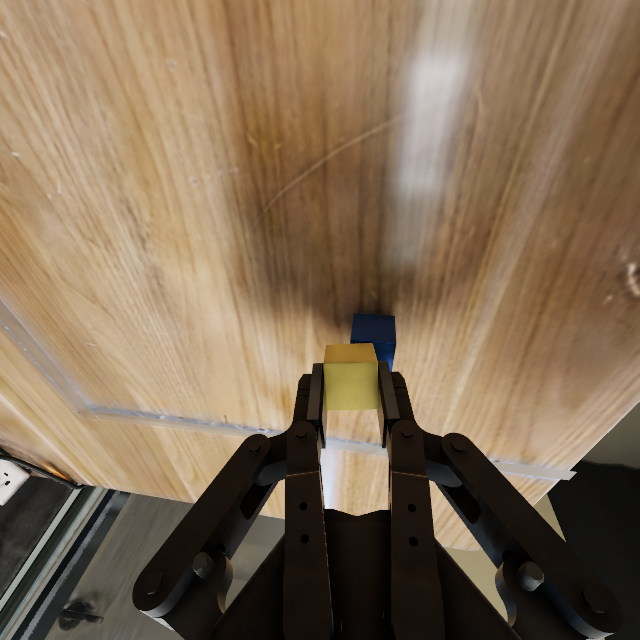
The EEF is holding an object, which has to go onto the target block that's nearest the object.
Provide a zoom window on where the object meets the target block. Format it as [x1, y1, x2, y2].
[280, 290, 430, 440]
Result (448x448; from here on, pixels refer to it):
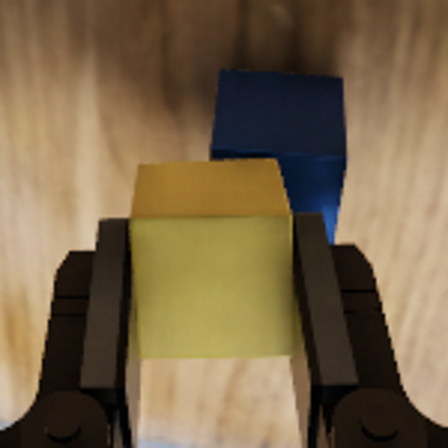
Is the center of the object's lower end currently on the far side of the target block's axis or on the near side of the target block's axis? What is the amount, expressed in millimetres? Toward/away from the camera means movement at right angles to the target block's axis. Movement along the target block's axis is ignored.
0.6 mm to the far side
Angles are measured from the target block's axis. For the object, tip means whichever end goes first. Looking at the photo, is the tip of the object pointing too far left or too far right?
It's pointing too far left.
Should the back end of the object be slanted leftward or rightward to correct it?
It should be slanted leftward.
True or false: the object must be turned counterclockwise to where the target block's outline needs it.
False
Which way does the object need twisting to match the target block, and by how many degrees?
Clockwise, 5°
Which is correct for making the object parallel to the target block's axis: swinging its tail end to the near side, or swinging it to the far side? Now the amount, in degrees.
23° to the far side
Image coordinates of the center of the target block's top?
[273, 202]
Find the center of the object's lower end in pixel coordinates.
[209, 224]
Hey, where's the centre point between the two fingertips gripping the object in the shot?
[211, 278]
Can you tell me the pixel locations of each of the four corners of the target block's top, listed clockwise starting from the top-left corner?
[209, 147], [349, 158], [333, 252], [205, 240]
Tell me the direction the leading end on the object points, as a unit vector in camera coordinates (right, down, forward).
[0.07, -0.27, 0.96]
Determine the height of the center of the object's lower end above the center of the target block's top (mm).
6.7
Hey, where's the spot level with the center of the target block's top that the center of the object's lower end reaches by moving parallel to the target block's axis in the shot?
[211, 199]
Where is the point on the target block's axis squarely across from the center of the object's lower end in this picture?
[272, 227]
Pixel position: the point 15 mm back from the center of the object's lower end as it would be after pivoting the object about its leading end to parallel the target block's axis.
[202, 286]
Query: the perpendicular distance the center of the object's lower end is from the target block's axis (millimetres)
11.9
